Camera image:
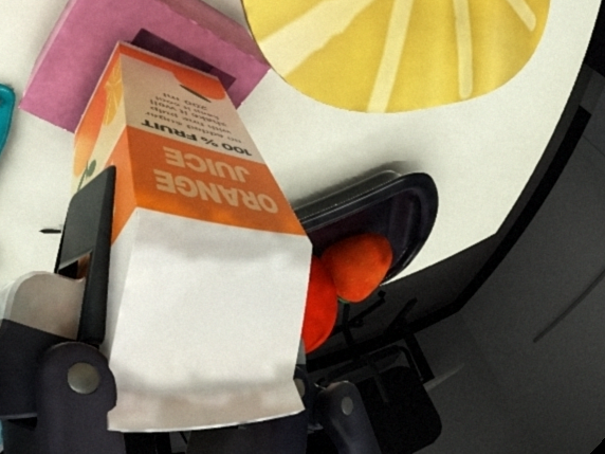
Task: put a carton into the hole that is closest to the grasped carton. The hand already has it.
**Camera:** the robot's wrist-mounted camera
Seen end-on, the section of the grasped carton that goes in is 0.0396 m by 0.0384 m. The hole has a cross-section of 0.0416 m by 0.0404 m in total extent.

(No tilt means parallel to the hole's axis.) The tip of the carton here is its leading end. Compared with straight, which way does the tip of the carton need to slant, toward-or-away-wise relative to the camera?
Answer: Toward the camera

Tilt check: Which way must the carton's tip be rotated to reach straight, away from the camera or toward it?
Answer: The tip must be rotated 4° toward the camera.

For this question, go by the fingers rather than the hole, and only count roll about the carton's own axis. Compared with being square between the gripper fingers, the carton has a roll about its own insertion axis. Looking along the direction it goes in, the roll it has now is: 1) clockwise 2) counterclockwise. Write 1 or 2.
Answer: 2

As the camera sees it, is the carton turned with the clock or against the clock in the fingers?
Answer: against

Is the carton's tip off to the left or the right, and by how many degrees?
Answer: The left, 3°

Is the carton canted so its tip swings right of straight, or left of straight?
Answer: Left

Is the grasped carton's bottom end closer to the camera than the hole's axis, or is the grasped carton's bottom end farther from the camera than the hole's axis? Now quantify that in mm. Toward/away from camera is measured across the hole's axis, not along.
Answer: 0.5 mm farther

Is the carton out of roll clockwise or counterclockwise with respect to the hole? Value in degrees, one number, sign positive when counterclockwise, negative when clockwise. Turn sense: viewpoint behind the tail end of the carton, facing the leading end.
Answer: 7

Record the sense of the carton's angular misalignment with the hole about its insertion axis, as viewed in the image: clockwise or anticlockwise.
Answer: anticlockwise

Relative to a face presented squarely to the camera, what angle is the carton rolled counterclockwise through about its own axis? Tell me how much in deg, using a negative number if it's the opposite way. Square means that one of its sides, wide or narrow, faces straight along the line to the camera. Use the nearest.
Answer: -35

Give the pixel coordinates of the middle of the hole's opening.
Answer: [158, 98]

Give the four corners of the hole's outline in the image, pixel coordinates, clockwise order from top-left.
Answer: [140, 25], [236, 78], [173, 156], [81, 116]

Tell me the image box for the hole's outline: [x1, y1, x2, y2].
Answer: [81, 25, 236, 156]

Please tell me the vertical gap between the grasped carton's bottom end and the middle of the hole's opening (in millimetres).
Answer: 3.0

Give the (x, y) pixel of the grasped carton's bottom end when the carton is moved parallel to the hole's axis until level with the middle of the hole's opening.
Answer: [144, 101]

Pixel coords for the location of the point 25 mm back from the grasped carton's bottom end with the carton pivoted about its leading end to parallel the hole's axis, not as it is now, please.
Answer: [150, 152]
